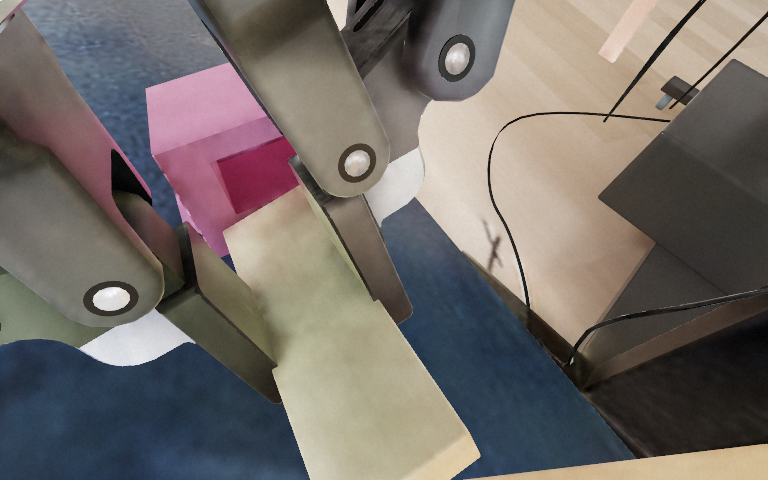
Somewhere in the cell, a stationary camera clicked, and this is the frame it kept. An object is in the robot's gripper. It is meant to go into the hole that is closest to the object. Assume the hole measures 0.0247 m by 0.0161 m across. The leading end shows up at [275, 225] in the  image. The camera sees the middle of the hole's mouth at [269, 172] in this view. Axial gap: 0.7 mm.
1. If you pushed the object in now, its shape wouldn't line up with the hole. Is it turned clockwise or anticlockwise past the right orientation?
It's turned anticlockwise past it.
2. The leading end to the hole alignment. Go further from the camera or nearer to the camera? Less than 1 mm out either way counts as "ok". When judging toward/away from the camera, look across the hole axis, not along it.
Nearer
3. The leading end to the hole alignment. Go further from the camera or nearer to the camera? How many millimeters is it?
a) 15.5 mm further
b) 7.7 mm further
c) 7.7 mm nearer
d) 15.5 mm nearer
d
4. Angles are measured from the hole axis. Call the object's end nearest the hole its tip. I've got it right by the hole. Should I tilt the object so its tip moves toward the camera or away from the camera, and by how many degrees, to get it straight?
Tip away from the camera, 2.5°
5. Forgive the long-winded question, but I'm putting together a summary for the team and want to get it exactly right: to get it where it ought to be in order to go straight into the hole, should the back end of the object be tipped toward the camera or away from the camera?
Toward
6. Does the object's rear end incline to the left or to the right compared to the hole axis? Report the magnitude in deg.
Right, 1.1°
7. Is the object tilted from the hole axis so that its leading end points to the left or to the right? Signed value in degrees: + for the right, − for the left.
-1.1
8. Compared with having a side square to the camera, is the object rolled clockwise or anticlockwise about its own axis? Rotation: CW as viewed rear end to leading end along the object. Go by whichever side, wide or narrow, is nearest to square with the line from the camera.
Anticlockwise
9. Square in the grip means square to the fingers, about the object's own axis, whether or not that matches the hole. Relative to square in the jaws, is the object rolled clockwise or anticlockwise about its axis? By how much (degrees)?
Anticlockwise, 1.8°
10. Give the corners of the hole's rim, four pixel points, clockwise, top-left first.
[209, 162], [305, 127], [321, 180], [236, 214]
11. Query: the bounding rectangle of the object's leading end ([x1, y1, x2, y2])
[221, 183, 322, 264]
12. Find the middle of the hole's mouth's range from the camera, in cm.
11.1 cm
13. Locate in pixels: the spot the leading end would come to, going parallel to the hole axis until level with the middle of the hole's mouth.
[274, 224]
